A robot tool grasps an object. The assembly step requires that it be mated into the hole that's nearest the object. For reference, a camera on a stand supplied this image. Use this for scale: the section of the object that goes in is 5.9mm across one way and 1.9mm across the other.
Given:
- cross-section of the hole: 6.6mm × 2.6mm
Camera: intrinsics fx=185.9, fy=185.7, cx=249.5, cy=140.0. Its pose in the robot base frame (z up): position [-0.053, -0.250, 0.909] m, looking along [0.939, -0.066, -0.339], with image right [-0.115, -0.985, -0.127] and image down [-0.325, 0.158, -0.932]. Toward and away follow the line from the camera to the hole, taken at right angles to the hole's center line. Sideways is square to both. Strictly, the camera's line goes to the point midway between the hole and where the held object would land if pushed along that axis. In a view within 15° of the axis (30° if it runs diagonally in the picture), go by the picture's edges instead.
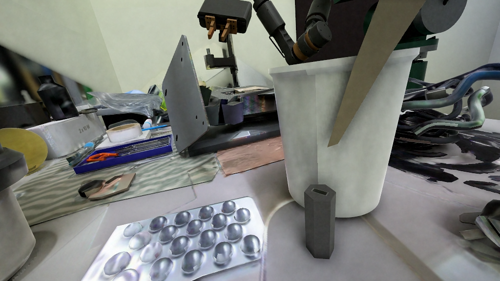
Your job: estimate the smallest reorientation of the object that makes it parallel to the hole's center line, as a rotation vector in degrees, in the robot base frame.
[-15, 17, 0]
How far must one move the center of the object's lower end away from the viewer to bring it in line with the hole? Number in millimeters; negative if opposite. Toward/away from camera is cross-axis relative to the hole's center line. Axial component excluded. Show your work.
Bottom at (328, 147), hole at (319, 191)
Gap along the axis ≈ 21.5 mm
Pushed straight in, it lands at (328, 185)
Its miss has a component of 7.6 px away from the viewer
Scale that way ≈ 1.14 px/mm
Offset = 7.6 / 1.14 = 6.7 mm
Answer: -6.7
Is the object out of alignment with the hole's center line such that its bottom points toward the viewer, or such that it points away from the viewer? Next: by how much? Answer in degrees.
away, 9°
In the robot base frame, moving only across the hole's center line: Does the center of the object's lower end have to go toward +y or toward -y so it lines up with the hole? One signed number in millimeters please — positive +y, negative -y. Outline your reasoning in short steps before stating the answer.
Move to the right ≈ -3.9 mm, along [-0.46, -0.89, 0.00]
Move away from the viewer ≈ -6.6 mm, along [0.89, -0.46, 0.00]
y: -3.9 × -0.89 + -6.6 × -0.46 = 6.5 mm
Answer: 6.5
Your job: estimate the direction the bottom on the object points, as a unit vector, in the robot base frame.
[0.30, 0.25, -0.92]
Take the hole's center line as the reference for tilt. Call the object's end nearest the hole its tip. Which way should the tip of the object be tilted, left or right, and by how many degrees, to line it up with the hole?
Right, 21 degrees
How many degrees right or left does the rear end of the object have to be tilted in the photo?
21° left.
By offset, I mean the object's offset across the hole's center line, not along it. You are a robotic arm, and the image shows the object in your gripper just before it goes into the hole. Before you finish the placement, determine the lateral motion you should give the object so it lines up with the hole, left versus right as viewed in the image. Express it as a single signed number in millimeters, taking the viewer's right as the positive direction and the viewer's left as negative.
-3.9 mm
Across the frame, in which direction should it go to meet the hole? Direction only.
left
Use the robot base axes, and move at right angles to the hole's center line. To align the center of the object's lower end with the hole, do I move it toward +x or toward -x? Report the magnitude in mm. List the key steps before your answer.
Move to the right ≈ -3.9 mm, along [-0.46, -0.89, 0.00]
Move away from the viewer ≈ -6.6 mm, along [0.89, -0.46, 0.00]
x: -3.9 × -0.46 + -6.6 × 0.89 = -4.1 mm
Answer: -x, 4.1 mm
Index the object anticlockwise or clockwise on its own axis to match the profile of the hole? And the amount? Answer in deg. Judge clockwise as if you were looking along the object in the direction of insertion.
Hard to tell from this view: probably between 8° clockwise and 25° anticlockwise. I'd look again from closer, or from another side.
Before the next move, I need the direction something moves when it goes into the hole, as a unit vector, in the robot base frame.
[0.00, 0.00, -1.00]
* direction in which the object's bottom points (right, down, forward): [-0.17, 0.80, 0.57]
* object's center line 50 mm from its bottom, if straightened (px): (330, 29)
